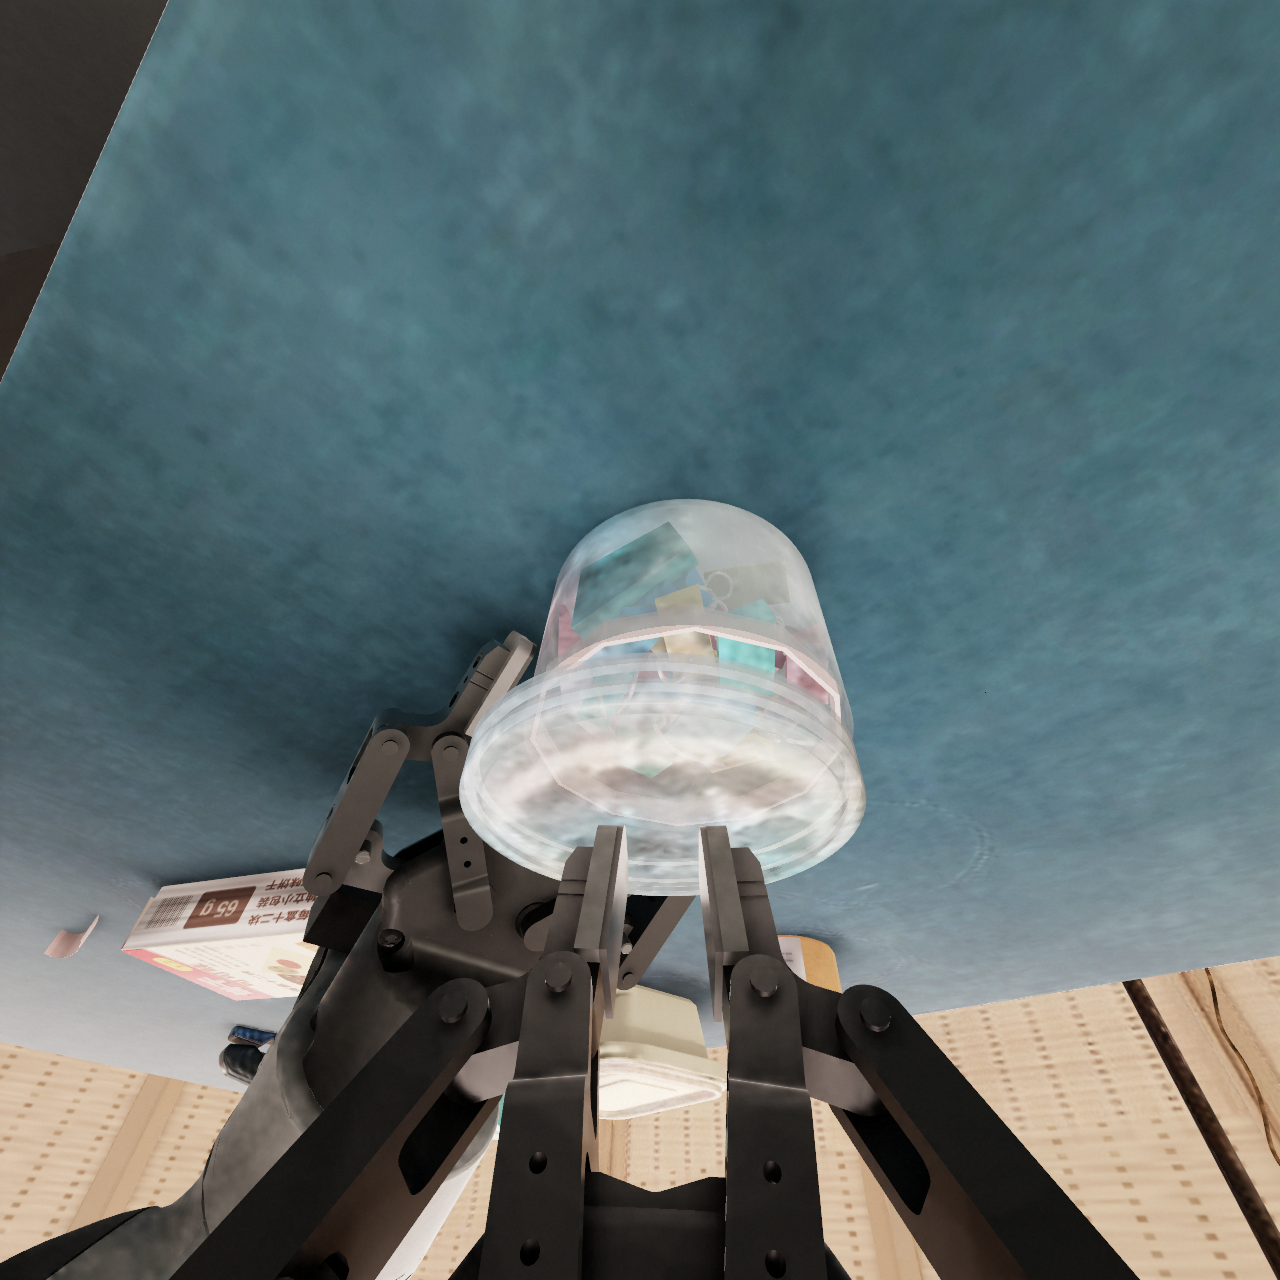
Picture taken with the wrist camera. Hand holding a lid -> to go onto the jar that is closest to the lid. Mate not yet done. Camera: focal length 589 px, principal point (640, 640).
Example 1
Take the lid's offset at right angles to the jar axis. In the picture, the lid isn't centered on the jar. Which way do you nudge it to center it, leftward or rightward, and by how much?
Rightward, 8 mm
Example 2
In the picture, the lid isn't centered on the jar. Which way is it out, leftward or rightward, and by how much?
Leftward, 8 mm
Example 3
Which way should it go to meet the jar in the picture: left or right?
Right
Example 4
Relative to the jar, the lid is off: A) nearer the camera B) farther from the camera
A
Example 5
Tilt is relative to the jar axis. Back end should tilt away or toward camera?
toward
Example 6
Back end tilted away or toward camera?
away
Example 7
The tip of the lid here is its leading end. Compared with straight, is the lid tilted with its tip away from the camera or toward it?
It's tilted with its tip toward the camera.
